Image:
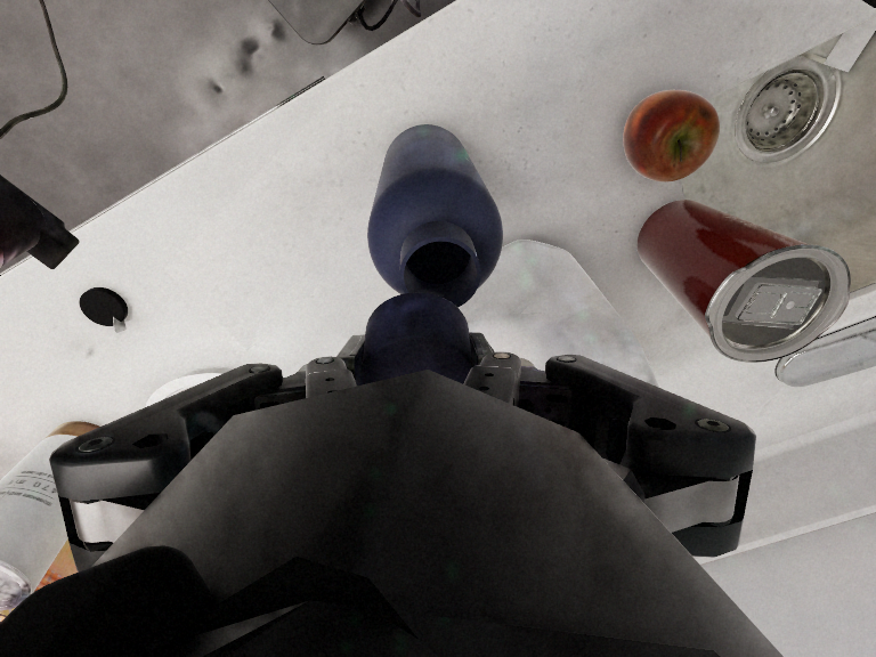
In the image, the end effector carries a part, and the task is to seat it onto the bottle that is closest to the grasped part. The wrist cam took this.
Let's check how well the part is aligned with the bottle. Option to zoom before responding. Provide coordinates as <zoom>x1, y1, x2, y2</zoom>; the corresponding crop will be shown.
<zoom>290, 180, 510, 400</zoom>
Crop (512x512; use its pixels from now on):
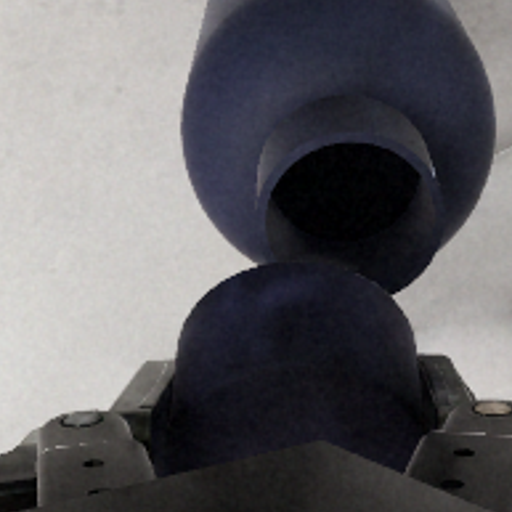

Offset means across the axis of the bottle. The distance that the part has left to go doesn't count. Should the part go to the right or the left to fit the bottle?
It should go to the right.

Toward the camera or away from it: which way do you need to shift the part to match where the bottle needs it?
Toward

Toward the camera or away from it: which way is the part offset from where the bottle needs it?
Away

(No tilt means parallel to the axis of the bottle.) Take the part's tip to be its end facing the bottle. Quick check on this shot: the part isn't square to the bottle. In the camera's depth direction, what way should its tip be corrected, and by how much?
Away from the camera, 8°

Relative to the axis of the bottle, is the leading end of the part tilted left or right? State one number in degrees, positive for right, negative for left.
1

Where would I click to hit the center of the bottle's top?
(350, 222)

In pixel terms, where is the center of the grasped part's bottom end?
(297, 355)

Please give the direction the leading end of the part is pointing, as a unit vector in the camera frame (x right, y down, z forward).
[-0.03, -0.64, 0.77]

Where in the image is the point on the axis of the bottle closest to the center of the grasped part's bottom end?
(358, 283)

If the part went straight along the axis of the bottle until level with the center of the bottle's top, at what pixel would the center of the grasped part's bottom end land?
(295, 289)
